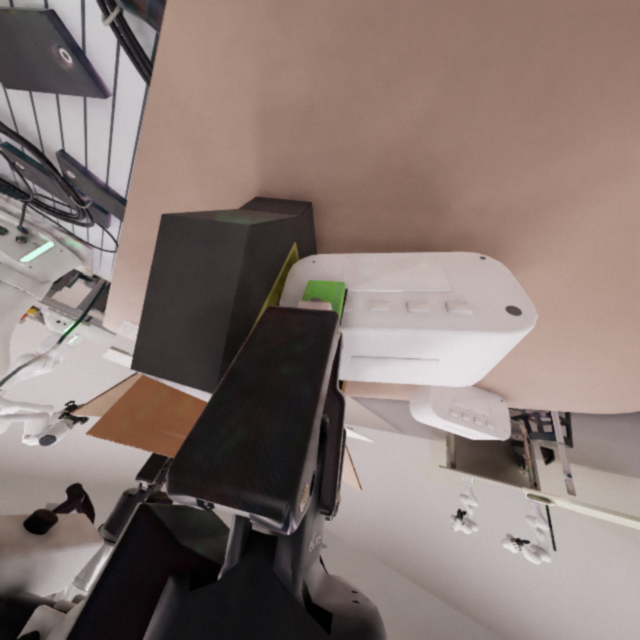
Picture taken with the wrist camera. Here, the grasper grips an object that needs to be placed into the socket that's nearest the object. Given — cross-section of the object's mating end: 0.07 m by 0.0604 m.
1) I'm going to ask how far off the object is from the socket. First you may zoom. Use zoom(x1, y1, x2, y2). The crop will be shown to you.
zoom(170, 100, 530, 460)
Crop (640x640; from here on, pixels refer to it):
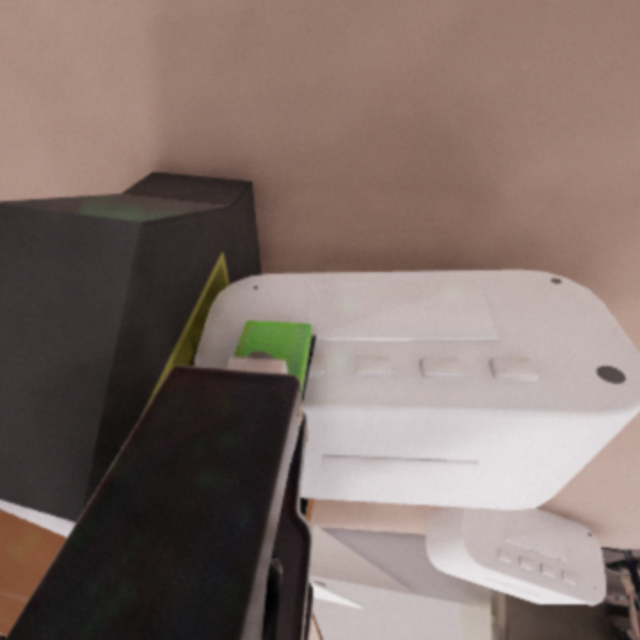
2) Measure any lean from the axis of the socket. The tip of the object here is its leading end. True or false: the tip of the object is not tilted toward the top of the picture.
True
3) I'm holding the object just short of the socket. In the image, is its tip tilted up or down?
Down
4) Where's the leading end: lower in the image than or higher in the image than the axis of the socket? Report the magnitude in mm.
2.2 mm higher
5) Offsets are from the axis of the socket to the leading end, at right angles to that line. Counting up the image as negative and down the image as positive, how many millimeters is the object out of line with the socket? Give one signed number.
-2.2 mm
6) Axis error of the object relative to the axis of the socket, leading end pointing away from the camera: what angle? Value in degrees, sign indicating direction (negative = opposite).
-4
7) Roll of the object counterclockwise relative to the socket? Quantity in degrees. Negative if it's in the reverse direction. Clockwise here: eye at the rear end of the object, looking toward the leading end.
-9
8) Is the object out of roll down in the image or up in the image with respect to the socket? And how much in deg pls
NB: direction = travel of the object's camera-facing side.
9 deg up
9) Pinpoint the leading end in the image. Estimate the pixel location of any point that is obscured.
[217, 383]
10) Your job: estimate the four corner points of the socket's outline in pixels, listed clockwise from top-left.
[221, 262], [241, 361], [190, 497], [139, 431]
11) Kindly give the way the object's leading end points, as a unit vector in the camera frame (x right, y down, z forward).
[-0.99, -0.02, 0.13]
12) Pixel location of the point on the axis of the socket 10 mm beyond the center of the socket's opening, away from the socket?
[227, 391]
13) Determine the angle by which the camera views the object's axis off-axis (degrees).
75
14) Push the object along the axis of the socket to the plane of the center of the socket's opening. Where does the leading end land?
[206, 381]
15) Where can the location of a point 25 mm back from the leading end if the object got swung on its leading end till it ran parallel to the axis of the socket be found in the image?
[275, 395]
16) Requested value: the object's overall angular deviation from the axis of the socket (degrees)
11
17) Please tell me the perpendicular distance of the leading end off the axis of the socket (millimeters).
2.2
